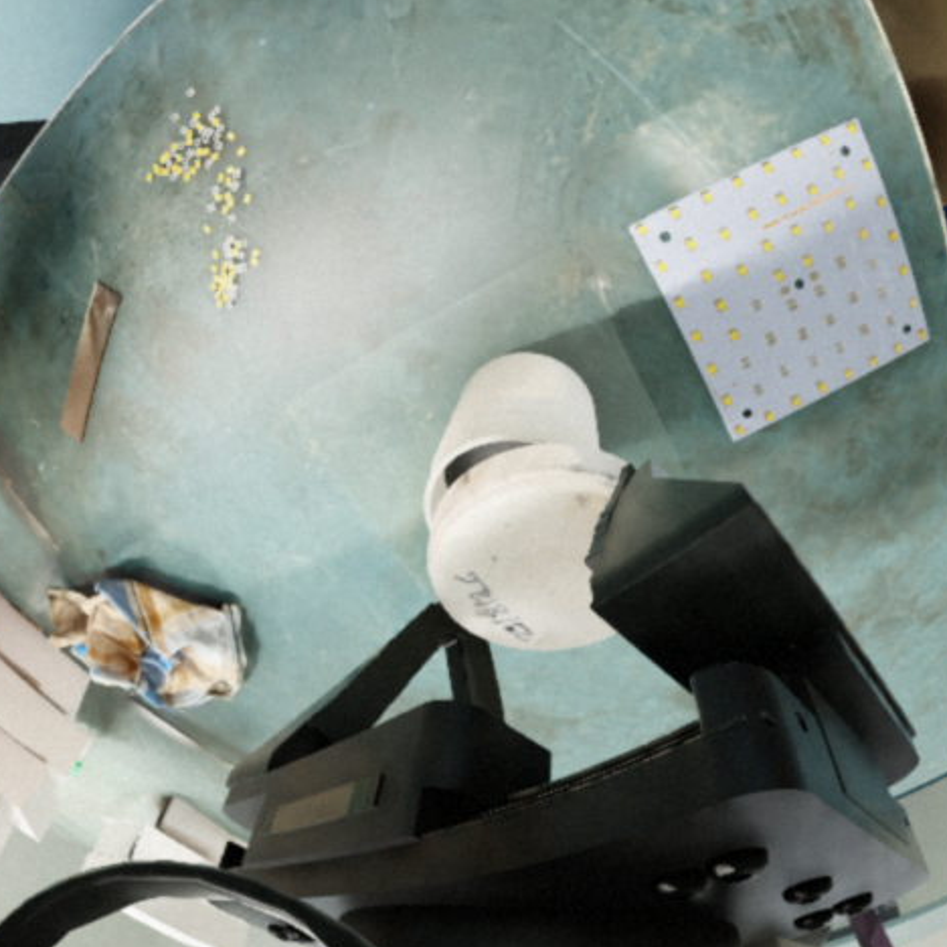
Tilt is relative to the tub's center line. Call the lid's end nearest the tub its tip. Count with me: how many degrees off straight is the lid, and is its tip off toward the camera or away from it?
5 degrees, toward the camera.

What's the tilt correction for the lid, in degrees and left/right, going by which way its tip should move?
6° right

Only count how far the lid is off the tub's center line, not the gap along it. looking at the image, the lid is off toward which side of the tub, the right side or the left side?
the right side

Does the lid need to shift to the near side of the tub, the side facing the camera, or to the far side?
far

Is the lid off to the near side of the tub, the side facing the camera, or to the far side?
near
